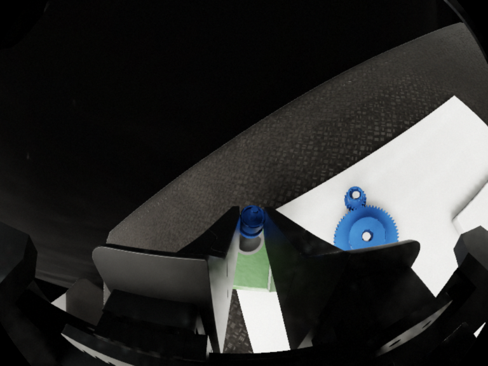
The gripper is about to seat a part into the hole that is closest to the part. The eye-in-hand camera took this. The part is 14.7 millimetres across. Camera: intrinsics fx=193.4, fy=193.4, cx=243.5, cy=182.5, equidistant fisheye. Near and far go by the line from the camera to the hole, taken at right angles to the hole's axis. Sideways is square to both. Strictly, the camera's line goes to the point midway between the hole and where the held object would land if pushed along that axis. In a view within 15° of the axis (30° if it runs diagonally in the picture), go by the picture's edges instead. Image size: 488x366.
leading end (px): (250, 227)
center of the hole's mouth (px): (248, 239)
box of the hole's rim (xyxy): [235, 228, 261, 251]
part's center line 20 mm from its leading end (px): (254, 211)
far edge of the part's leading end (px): (245, 216)
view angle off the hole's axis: 23°
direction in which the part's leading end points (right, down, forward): [-0.07, 0.59, 0.81]
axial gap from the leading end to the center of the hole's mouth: 41.7 mm
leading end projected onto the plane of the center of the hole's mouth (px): (259, 249)
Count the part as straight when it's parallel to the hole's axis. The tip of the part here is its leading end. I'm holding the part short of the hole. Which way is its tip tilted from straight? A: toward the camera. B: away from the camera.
B
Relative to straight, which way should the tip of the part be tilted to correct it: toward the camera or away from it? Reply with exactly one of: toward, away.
toward
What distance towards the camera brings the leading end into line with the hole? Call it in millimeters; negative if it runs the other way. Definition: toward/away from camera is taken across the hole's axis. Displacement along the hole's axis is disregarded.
-11.1
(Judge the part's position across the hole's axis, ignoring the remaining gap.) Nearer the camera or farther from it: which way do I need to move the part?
Farther from it.
